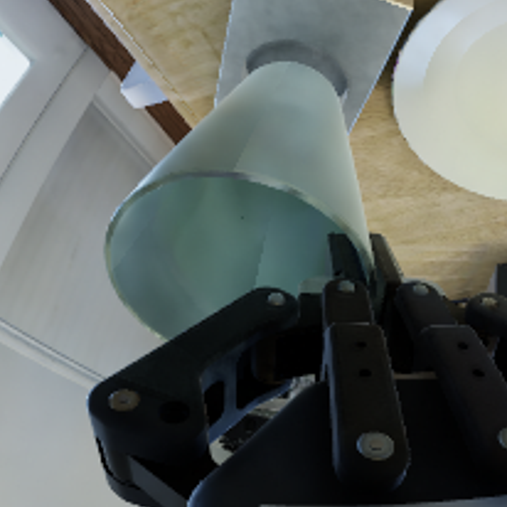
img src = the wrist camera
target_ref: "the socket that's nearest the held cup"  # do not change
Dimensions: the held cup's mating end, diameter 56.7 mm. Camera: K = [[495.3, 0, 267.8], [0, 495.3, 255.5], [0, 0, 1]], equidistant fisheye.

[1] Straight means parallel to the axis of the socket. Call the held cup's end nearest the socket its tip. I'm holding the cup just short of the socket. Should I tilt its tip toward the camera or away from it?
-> Toward the camera.
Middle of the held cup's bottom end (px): (287, 110)
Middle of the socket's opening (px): (293, 83)
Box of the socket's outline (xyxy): [241, 40, 347, 121]
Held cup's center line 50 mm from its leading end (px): (272, 160)
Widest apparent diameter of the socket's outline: 108 px
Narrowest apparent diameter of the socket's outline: 79 px
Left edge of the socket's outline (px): (241, 68)
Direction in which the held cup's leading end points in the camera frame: [0.16, -0.67, 0.73]
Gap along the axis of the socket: 20.0 mm
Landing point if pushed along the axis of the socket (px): (295, 85)
